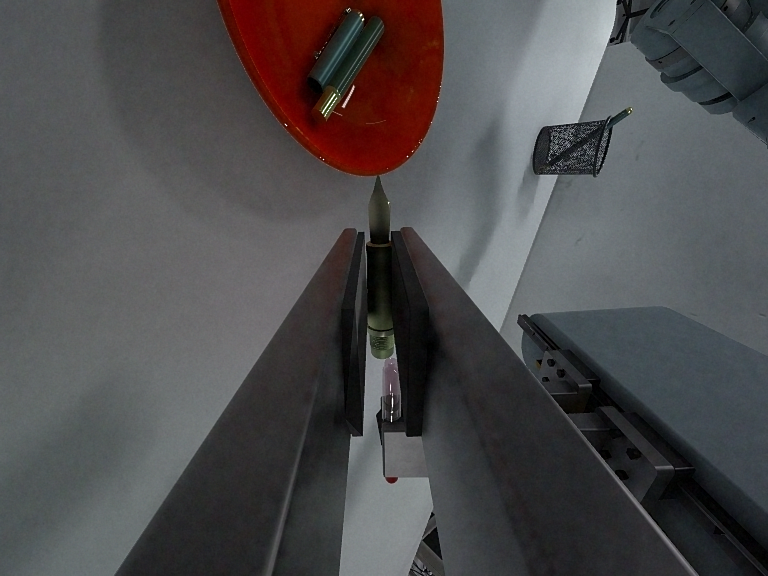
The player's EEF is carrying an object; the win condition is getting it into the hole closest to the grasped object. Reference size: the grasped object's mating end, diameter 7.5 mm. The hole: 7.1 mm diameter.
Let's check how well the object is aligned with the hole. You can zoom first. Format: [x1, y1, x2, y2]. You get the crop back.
[360, 340, 460, 440]
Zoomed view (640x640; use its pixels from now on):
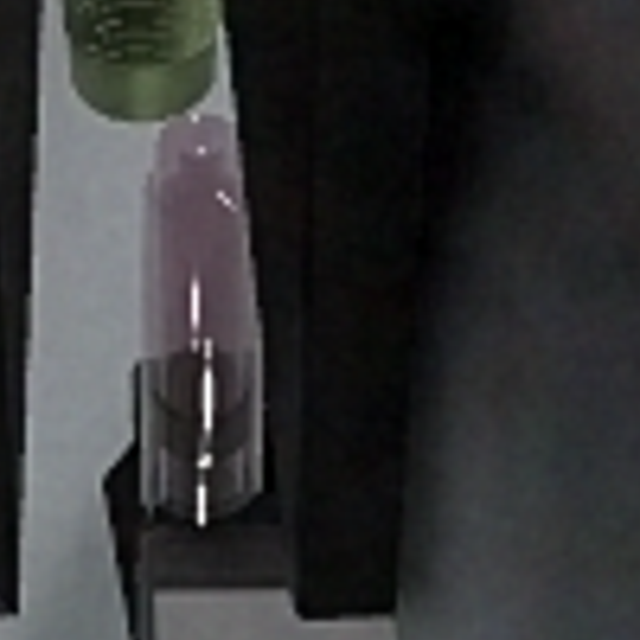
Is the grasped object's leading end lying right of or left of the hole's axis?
Right
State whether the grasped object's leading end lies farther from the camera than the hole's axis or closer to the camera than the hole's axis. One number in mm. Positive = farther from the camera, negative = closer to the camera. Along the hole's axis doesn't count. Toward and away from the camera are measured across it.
+3
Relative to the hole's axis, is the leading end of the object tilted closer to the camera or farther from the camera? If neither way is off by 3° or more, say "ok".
ok
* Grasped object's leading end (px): (201, 142)
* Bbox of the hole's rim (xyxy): [81, 42, 205, 118]
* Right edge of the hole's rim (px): (206, 78)
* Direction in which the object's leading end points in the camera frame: [-0.01, -0.91, -0.41]
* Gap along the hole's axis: 7 mm
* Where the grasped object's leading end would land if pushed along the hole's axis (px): (200, 51)
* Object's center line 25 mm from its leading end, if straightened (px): (202, 446)
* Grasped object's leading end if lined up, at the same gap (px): (145, 172)
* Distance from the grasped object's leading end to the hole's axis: 4 mm
